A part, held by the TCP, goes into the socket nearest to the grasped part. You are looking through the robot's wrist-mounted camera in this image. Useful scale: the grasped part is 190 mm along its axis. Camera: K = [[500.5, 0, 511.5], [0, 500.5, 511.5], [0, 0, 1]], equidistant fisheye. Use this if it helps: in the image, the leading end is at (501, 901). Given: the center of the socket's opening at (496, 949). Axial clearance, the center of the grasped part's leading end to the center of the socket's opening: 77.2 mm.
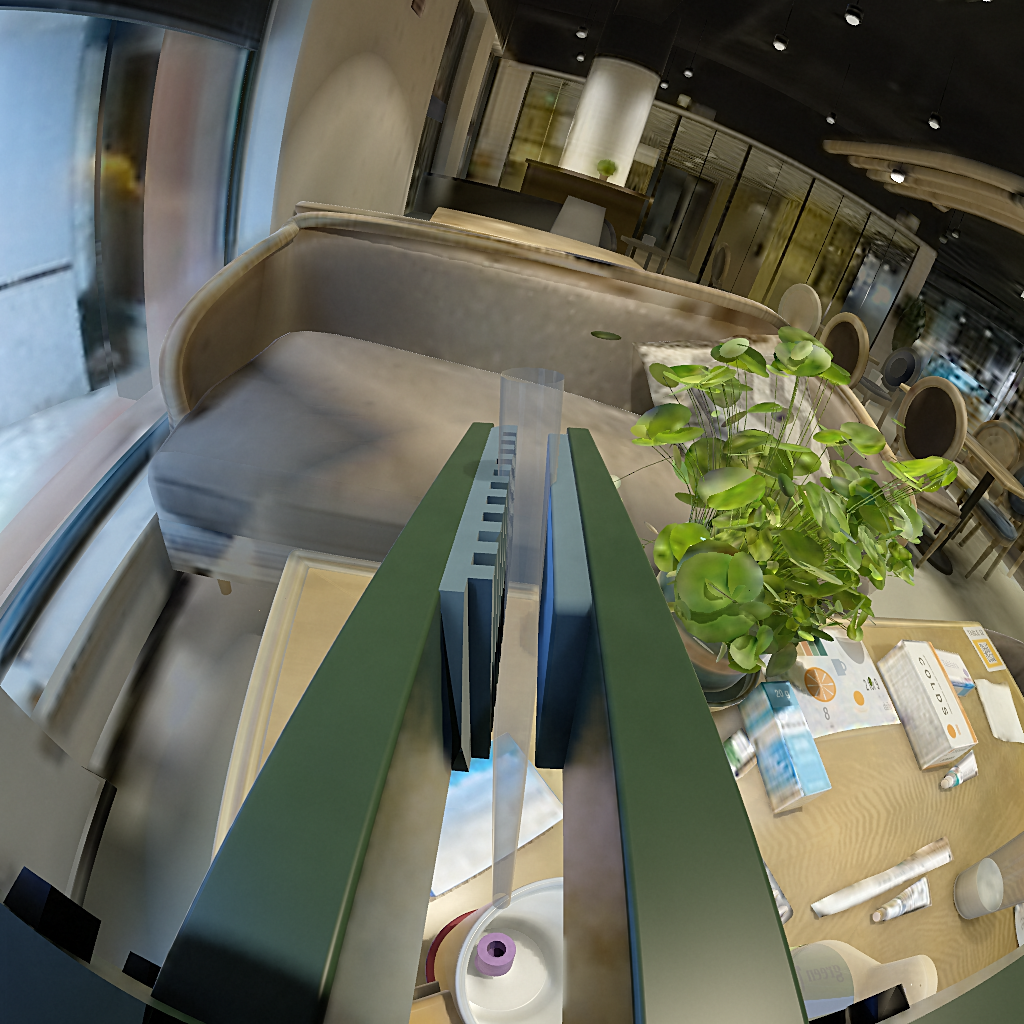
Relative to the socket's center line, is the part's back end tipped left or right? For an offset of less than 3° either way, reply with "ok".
ok

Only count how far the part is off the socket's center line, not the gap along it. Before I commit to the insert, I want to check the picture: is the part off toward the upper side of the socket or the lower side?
It's off toward the upper side in the picture.

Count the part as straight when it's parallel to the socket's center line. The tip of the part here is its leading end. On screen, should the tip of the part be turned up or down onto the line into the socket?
down
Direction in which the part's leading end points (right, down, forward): [-0.03, 0.86, 0.51]
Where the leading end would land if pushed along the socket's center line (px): (496, 942)
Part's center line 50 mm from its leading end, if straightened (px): (505, 854)
